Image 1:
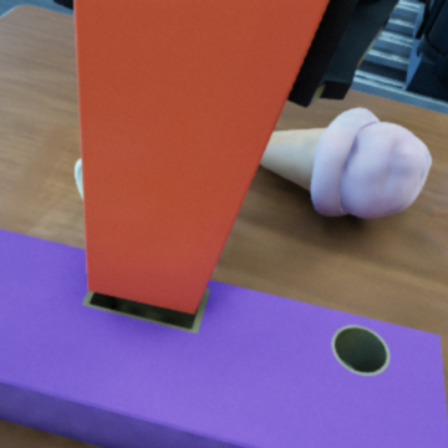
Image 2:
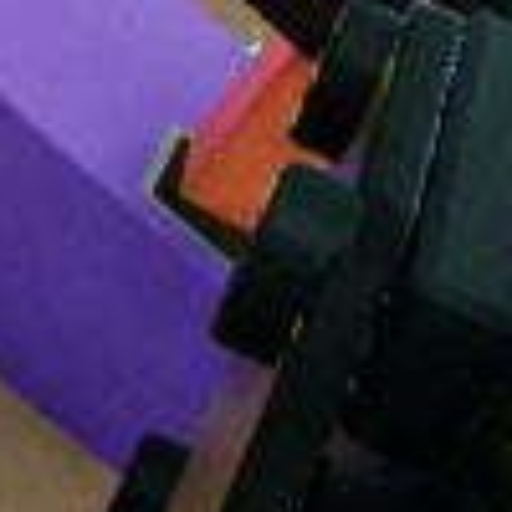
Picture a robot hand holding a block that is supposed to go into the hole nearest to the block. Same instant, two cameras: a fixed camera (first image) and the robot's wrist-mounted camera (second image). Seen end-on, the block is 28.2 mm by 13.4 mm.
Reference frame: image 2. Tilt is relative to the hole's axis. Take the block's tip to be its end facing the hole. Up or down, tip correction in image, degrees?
Up 9°
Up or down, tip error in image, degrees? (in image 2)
Down 9°
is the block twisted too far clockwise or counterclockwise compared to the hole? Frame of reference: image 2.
counterclockwise
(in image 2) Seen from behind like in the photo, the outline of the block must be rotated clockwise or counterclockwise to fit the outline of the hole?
clockwise
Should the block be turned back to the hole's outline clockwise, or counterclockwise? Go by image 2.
clockwise
